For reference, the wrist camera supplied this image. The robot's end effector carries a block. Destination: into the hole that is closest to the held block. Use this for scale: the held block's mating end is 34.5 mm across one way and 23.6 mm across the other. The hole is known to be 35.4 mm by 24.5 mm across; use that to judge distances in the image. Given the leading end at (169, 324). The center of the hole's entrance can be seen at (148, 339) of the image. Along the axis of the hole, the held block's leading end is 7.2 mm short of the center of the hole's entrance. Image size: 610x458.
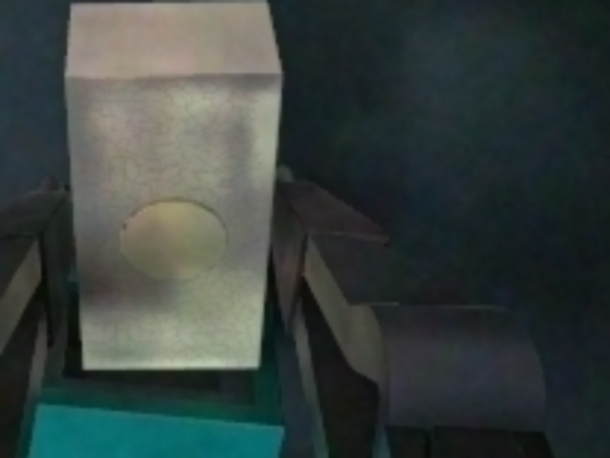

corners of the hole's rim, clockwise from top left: (69, 290), (230, 305), (235, 393), (60, 377)
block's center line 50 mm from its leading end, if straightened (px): (200, 129)
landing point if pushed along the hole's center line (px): (165, 348)
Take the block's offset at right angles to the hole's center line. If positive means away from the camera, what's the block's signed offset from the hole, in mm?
-1.5 mm
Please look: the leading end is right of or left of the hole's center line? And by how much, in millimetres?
right, 3.7 mm
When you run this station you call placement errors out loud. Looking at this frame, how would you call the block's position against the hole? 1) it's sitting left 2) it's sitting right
2
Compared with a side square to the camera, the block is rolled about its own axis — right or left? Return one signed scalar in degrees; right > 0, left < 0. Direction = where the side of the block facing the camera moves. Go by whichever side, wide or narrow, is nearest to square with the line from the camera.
2
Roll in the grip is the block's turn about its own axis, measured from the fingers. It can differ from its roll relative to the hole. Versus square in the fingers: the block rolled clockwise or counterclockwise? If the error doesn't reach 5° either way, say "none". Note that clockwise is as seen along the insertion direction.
none
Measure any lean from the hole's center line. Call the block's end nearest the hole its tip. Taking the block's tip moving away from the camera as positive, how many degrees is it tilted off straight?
2°
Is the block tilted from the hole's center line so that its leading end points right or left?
right
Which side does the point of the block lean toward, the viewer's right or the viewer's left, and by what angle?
The viewer's right, 6°
